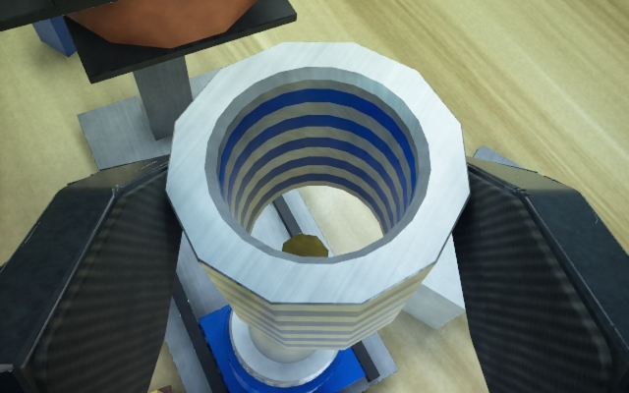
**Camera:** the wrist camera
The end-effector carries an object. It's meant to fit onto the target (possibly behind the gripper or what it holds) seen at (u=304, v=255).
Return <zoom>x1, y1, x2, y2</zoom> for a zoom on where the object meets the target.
<zoom>160, 110, 440, 390</zoom>
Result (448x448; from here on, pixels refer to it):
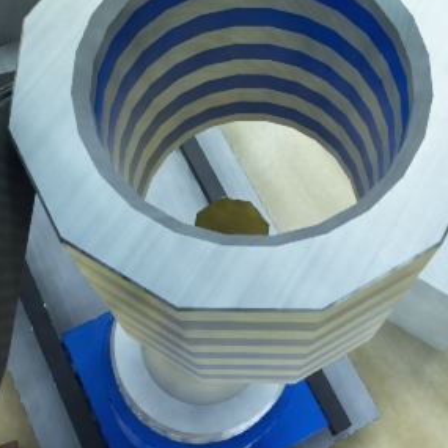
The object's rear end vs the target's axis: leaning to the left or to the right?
Left
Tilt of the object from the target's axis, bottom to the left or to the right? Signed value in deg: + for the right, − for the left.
+5.6
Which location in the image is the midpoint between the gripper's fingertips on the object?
[250, 89]
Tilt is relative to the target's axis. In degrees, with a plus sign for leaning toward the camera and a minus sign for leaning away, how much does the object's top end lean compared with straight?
+2.9°
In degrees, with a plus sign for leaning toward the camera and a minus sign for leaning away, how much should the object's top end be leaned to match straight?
-2.9°
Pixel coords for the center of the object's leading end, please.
[250, 221]
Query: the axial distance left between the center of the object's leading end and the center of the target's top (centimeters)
0.45 cm
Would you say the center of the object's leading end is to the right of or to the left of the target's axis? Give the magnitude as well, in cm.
Right, 0.23 cm
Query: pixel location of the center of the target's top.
[231, 233]
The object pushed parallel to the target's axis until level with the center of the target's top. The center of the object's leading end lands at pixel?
[247, 231]
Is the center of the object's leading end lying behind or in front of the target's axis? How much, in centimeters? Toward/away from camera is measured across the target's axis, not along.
Behind, 0.10 cm
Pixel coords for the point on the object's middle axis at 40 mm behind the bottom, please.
[251, 93]
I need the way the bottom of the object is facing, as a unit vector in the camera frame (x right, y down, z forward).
[0.00, 0.42, 0.91]
